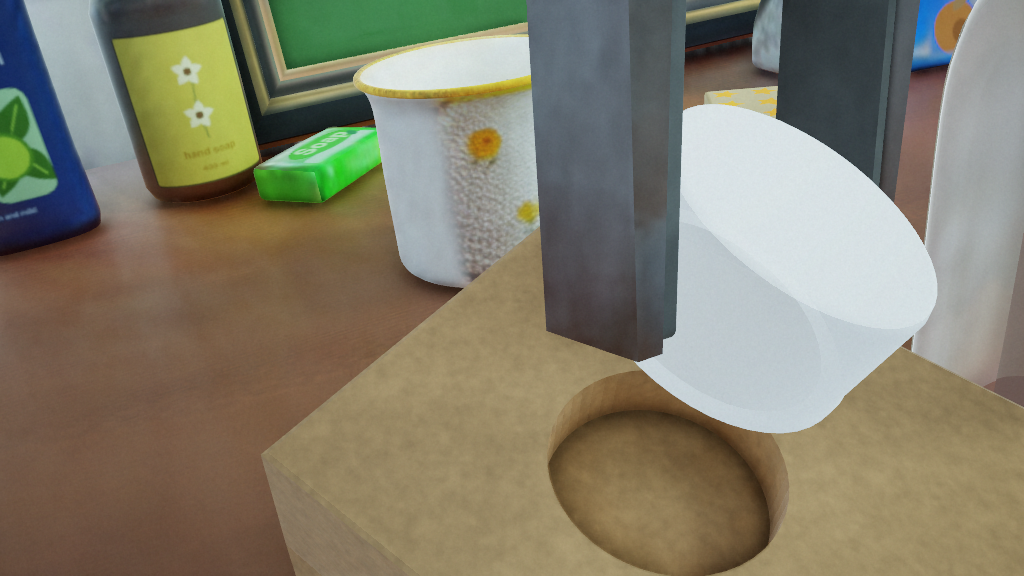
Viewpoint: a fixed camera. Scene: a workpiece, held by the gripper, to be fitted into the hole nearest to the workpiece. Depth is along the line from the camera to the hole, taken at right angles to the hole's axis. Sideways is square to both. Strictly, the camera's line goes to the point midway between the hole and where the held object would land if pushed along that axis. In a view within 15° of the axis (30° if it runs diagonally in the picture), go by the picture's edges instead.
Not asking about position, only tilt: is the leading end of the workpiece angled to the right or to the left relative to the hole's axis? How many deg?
19 deg left

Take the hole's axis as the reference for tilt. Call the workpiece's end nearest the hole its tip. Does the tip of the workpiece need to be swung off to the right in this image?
Yes.

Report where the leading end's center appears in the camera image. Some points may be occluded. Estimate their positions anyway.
(715, 307)

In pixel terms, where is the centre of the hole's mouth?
(667, 462)

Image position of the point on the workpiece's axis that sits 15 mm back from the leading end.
(779, 232)

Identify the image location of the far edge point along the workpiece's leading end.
(734, 231)

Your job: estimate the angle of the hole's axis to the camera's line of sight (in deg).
36

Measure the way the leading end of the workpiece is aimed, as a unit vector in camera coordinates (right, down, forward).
[-0.38, 0.65, 0.66]

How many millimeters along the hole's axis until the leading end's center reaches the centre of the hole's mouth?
38 mm

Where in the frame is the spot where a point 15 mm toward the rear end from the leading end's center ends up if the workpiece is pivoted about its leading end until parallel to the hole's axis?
(741, 224)
